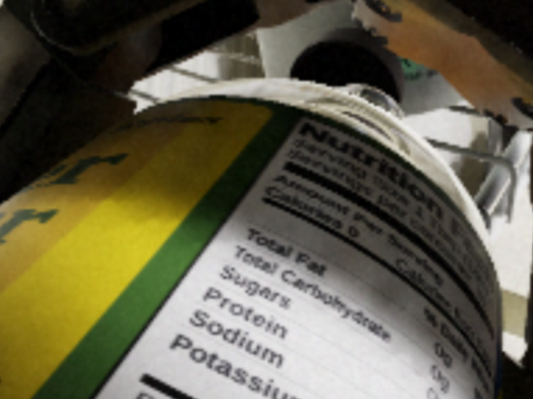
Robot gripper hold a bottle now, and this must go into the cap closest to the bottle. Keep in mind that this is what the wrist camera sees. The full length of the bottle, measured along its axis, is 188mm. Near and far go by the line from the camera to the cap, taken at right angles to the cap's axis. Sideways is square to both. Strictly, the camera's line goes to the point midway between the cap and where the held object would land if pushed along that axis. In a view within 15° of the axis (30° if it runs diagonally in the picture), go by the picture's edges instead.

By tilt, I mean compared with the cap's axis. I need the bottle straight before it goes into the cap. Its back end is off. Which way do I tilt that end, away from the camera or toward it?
Away from the camera.
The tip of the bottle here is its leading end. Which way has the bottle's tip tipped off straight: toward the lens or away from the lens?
Away from the lens, by 7°.
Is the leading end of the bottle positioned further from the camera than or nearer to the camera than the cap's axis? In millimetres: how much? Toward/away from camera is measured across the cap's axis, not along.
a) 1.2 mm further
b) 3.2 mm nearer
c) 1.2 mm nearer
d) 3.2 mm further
d
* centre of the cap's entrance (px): (341, 94)
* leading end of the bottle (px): (359, 128)
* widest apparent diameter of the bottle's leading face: 96 px
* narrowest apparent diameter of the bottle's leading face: 85 px
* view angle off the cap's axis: 33 degrees
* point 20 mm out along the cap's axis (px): (316, 133)
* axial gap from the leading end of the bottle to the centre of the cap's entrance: 4.8 mm
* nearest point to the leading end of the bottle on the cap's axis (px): (336, 102)
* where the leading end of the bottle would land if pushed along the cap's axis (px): (364, 119)
